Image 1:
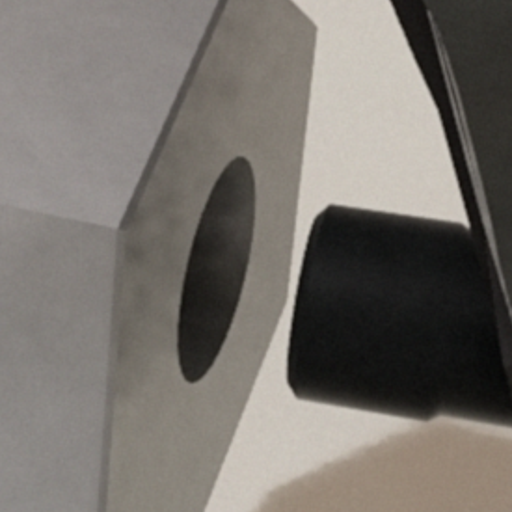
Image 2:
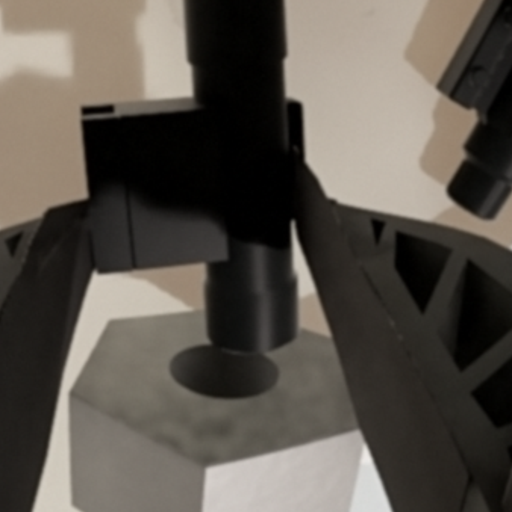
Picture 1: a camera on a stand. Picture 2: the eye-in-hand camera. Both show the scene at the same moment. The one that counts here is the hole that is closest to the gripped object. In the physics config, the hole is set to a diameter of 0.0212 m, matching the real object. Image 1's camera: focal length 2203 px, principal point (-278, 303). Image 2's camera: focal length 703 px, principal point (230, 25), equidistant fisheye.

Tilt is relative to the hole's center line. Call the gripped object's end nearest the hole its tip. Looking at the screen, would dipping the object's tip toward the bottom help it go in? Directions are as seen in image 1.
No

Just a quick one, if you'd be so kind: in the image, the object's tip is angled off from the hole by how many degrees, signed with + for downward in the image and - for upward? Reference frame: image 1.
+3°

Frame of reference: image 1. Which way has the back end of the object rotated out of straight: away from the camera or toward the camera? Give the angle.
Away from the camera, 7°

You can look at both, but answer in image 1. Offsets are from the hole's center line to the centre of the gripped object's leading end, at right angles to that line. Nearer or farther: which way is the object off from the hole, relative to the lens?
Nearer

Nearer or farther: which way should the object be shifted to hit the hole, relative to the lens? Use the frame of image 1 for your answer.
Farther

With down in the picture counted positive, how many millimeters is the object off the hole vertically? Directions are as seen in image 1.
1 mm

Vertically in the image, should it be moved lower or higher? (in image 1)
Higher

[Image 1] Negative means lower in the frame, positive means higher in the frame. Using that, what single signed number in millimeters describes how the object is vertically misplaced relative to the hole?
-1 mm
